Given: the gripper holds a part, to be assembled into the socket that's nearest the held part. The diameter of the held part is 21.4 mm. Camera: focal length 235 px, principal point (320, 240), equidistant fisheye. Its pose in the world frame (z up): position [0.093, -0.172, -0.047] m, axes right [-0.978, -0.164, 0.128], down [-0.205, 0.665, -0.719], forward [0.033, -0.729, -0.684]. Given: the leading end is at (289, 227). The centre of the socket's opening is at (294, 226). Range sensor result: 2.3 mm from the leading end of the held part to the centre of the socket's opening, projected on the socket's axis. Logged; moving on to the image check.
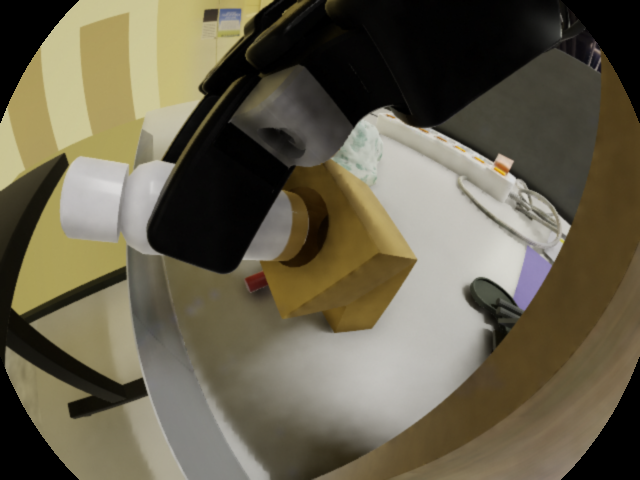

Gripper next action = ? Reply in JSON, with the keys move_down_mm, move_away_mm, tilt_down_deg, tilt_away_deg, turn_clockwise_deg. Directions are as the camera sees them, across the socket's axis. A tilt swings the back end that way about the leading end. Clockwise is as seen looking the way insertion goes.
{"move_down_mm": -0.7, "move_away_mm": 0.2, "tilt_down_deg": -3, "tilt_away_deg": -7, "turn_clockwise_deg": 0}
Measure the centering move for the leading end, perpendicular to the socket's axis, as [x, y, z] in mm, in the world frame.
[0.1, -0.5, 0.4]
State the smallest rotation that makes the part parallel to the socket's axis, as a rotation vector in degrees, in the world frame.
[2, -6, 4]
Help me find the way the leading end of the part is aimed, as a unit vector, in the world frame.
[-0.67, -0.58, -0.46]
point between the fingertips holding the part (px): (177, 236)
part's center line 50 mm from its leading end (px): (119, 203)
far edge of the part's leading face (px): (272, 222)
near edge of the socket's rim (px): (327, 233)
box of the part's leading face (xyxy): [271, 195, 312, 259]
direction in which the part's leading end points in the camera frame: [0.69, 0.08, 0.72]
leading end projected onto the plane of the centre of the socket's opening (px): (294, 228)
